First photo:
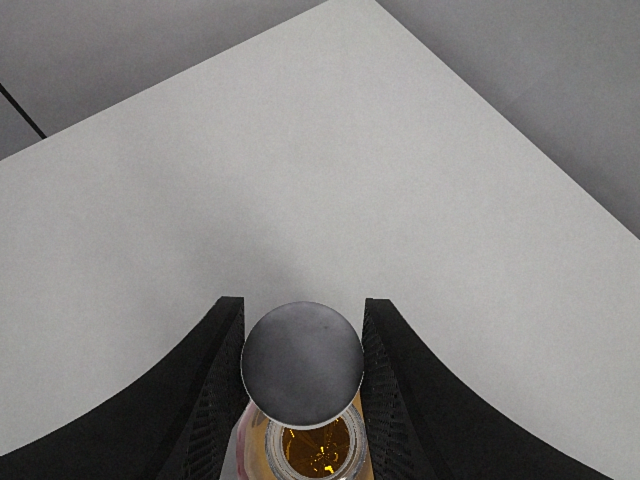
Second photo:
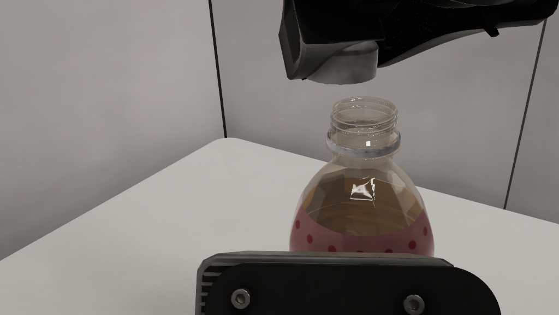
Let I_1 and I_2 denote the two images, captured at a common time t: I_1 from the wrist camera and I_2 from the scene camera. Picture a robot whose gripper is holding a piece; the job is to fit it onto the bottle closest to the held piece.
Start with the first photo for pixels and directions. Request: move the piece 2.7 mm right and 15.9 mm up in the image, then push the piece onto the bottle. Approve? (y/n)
No. That move goes the wrong way. Shift the piece 2.7 mm right and 15.9 mm down in the image. Then guide it straight on.
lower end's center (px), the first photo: (303, 368)
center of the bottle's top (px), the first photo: (314, 435)
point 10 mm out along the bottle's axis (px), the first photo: (313, 433)
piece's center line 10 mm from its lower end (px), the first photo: (302, 361)
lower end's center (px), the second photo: (339, 73)
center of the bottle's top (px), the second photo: (363, 106)
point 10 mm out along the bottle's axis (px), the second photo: (364, 82)
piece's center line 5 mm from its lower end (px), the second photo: (339, 61)
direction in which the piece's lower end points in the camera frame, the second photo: [0.03, 0.89, 0.45]
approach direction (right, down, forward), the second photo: [0.05, 0.89, 0.46]
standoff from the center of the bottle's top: 9.4 mm
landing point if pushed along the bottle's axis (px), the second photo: (339, 95)
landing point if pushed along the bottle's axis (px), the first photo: (305, 375)

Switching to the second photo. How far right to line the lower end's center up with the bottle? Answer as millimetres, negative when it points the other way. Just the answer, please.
+10.0

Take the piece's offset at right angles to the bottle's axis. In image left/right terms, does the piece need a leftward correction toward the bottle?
No
